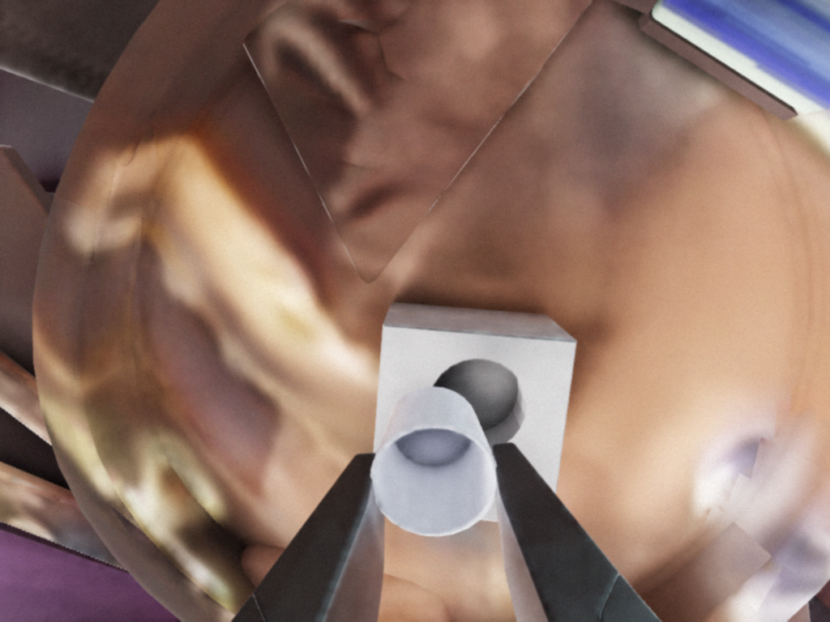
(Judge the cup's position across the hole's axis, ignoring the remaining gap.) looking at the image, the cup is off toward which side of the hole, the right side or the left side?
the left side
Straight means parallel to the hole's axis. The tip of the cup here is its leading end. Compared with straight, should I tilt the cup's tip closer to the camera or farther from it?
Farther from the camera.
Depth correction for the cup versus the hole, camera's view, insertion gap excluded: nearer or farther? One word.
farther
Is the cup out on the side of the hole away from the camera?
No
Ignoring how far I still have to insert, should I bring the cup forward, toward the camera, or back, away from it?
I should bring it back.
